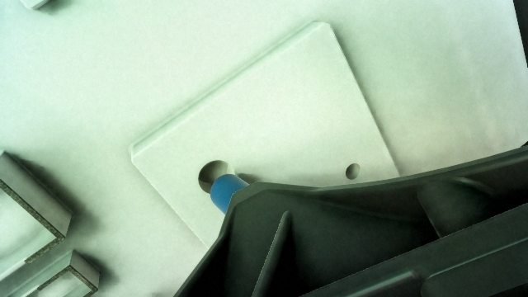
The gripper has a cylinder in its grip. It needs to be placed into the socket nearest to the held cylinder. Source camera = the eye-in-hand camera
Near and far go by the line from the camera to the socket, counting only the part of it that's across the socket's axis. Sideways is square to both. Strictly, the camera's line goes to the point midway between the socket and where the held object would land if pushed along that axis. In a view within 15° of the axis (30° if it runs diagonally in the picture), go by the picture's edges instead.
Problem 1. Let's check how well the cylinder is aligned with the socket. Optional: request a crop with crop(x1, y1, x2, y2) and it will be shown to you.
crop(170, 150, 270, 250)
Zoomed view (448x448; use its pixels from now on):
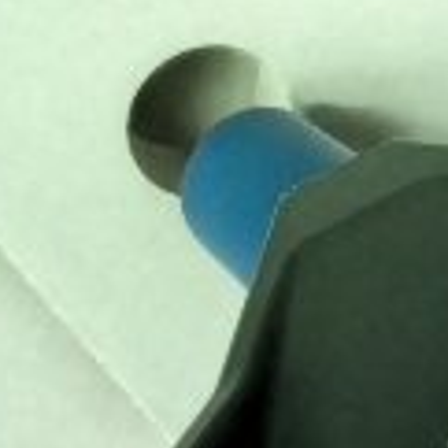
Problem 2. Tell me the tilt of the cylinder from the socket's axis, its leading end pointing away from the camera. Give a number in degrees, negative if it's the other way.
2
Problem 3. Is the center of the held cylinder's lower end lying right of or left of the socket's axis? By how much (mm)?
0.9 mm right
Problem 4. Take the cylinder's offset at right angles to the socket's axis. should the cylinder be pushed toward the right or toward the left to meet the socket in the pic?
toward the left
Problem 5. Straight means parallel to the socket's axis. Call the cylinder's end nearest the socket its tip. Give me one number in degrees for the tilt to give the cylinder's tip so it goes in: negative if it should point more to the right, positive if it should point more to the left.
-9°
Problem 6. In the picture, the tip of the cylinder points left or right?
left
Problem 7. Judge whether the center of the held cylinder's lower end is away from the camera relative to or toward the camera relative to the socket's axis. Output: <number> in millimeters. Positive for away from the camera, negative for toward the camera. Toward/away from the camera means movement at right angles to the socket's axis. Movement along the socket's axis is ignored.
3.8
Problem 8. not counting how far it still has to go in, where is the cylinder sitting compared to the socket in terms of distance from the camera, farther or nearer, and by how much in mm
farther, 3.8 mm
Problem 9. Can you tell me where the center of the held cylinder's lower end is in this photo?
(255, 184)
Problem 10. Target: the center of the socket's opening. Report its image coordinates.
(210, 123)
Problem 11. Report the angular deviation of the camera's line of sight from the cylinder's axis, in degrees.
28
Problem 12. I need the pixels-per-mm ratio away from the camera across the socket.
8.8
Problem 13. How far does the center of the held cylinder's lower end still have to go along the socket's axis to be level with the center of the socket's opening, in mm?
9.1 mm
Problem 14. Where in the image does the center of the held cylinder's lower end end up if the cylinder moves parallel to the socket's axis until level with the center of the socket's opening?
(235, 148)
